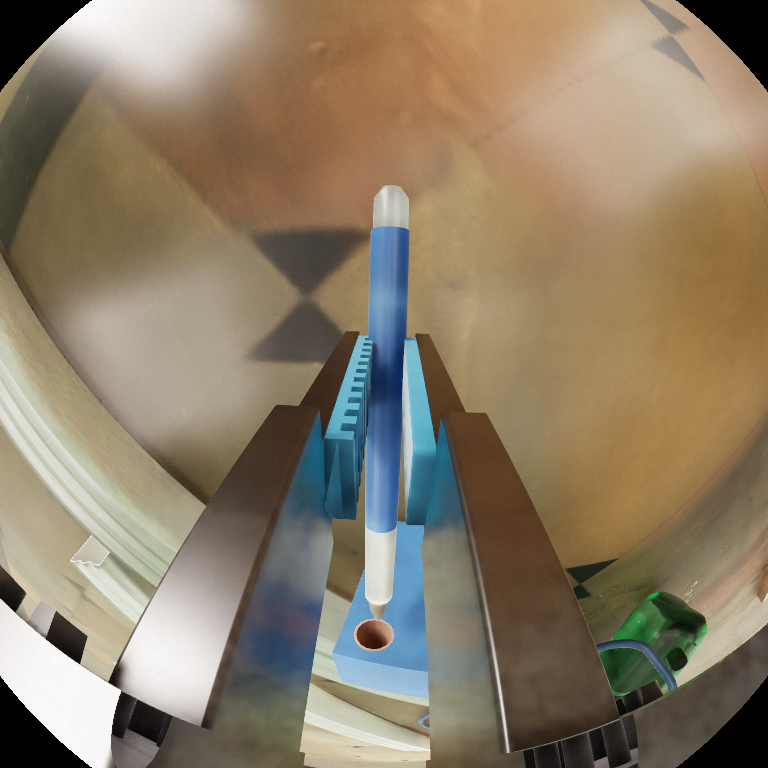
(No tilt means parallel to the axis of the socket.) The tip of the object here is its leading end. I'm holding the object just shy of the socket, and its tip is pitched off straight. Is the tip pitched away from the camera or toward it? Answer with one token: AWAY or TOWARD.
TOWARD

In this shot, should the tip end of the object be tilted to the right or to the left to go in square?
It should be tilted to the right.

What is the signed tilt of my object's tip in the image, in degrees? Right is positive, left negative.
-3°

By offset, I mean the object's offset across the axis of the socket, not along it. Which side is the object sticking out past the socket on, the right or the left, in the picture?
right

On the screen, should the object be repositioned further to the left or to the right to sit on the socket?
It should be repositioned further to the left.
